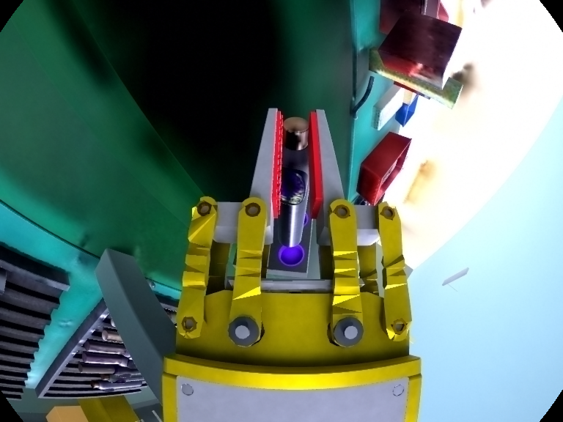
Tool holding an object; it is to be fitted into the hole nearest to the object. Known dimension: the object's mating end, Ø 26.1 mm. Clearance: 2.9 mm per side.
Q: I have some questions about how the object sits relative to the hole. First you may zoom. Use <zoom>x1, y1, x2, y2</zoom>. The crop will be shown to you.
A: <zoom>240, 190, 360, 310</zoom>
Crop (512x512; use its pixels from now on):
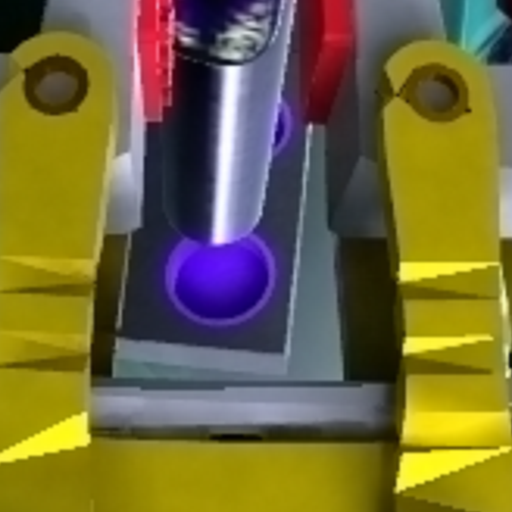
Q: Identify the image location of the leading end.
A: [212, 202]
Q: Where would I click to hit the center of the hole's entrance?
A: [220, 274]
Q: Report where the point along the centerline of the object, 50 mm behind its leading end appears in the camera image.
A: [219, 100]
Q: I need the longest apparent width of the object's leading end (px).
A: 99 px
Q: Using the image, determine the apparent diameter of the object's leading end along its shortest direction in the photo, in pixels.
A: 88 px
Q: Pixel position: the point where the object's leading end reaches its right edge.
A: [261, 195]
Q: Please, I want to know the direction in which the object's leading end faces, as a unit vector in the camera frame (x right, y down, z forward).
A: [0.00, 0.54, 0.84]
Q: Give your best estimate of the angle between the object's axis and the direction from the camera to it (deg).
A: 26 degrees
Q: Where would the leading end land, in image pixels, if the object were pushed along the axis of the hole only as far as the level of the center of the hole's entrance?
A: [228, 294]
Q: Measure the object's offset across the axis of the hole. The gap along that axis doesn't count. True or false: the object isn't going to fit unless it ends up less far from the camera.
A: False
